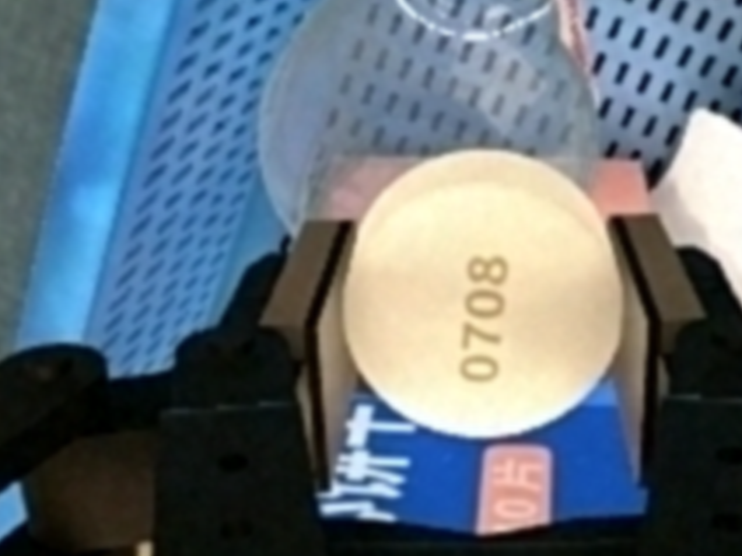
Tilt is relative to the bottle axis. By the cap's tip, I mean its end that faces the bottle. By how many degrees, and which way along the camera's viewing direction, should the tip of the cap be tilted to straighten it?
8° toward the camera
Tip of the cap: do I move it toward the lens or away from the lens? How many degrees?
Toward the lens, 8°
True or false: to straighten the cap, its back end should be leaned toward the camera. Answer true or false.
false
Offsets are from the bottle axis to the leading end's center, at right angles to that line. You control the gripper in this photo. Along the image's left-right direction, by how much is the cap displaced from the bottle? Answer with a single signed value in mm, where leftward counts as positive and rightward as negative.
-11.7 mm
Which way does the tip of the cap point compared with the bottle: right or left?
Left
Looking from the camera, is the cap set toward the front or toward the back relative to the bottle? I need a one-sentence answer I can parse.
It is set toward the front.
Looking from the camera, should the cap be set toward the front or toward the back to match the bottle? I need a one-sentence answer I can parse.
It should be set toward the back.
